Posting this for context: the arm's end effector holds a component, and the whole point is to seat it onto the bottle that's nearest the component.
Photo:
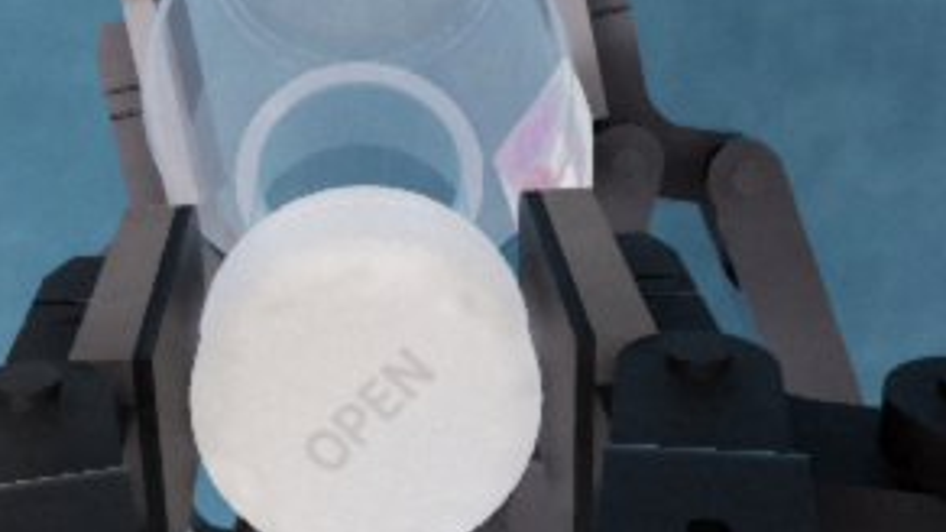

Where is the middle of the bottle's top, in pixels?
(360, 185)
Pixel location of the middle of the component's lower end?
(364, 342)
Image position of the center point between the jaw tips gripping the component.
(362, 311)
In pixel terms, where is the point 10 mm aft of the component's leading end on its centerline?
(365, 381)
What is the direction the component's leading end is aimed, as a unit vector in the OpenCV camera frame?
[-0.02, -0.28, 0.96]
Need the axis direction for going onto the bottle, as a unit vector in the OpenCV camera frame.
[-0.02, -0.39, 0.92]
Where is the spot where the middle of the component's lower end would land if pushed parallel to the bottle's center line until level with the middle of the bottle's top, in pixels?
(360, 206)
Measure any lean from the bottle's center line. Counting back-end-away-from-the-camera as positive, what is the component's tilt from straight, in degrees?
-6.6 degrees
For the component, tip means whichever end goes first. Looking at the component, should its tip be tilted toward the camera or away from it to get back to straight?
toward
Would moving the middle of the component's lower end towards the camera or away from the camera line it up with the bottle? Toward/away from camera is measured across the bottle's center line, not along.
Towards
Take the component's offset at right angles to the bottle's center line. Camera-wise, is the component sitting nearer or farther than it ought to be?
farther
